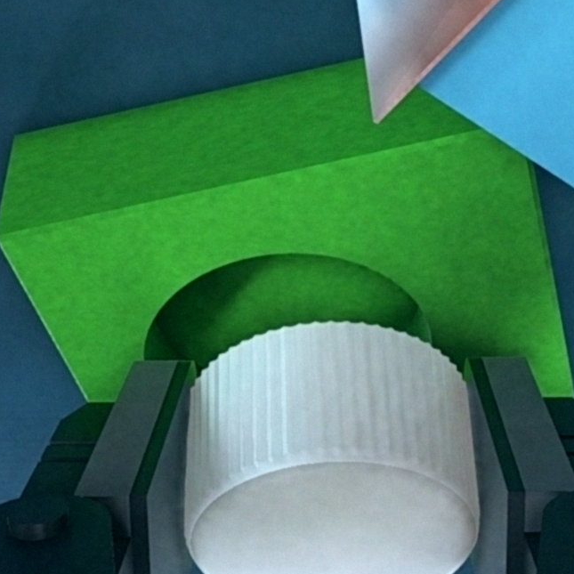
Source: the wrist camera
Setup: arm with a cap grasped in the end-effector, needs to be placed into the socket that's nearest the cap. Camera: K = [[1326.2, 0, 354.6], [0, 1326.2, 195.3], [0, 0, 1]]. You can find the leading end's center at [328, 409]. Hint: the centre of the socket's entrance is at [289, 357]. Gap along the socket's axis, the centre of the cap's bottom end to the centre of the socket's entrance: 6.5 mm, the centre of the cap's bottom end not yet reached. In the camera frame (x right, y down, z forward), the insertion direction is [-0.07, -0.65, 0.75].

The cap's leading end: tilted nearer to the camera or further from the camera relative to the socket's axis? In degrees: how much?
nearer, 4°
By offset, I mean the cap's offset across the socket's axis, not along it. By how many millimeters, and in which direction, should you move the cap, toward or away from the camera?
2.2 mm toward the camera
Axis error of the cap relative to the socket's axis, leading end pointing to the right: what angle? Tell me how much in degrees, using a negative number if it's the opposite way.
1
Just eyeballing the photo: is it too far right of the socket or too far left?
It's too far right.
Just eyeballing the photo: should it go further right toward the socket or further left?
It should go further left.
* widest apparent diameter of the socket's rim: 288 px
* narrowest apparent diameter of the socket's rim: 194 px
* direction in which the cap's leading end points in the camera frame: [-0.05, -0.71, 0.71]
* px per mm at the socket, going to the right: 8.5
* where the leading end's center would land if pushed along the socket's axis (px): [325, 367]
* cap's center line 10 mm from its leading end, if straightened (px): [333, 480]
